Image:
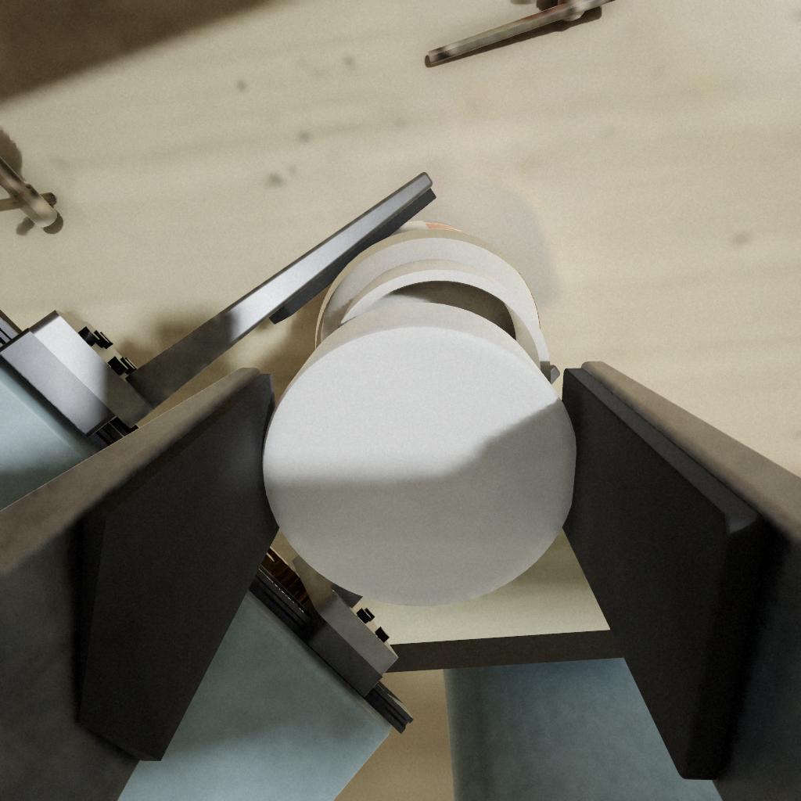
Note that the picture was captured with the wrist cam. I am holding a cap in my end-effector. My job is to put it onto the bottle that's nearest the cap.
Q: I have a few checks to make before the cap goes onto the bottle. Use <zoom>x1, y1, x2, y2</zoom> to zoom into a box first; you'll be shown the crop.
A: <zoom>240, 70, 730, 560</zoom>
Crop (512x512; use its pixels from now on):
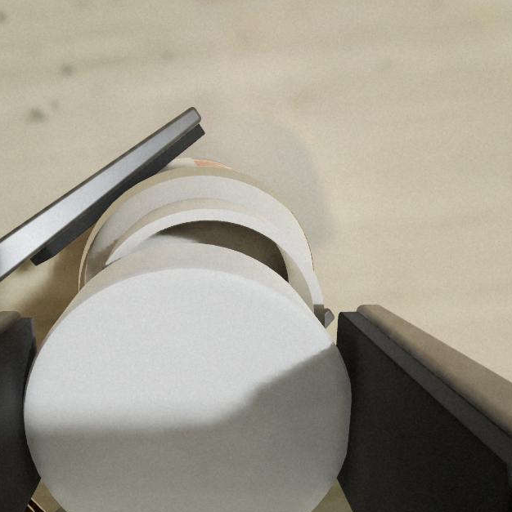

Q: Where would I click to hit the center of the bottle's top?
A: x=205, y=330

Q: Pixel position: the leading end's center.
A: x=186, y=380

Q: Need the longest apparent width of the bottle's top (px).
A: 239

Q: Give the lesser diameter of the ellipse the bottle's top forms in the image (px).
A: 224

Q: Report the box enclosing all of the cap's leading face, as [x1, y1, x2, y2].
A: [50, 243, 324, 495]

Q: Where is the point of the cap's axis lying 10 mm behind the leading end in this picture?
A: x=186, y=403

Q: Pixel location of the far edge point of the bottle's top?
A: x=213, y=433

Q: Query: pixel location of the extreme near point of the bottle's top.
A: x=196, y=208

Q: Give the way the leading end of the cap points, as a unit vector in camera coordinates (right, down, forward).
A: [0.03, -0.34, 0.94]

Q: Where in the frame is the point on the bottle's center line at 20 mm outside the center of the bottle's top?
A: x=211, y=372

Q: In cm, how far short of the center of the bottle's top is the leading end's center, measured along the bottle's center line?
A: 0.58 cm

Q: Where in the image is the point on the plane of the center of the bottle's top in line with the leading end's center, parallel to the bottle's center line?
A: x=186, y=367

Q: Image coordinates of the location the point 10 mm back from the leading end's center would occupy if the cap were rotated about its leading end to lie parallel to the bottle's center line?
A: x=187, y=404

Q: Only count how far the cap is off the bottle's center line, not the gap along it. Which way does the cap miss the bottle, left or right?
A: left

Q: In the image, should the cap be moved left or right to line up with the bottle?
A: Right

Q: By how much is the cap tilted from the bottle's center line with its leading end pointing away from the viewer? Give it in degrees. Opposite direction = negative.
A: 2

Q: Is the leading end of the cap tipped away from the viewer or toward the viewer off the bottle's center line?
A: away

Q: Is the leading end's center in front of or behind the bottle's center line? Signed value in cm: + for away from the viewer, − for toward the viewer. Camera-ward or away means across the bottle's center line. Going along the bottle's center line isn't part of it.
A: 0.78

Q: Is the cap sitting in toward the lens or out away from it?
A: out

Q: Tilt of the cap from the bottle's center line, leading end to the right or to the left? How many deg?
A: 1 degree right

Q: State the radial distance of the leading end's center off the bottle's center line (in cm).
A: 0.89
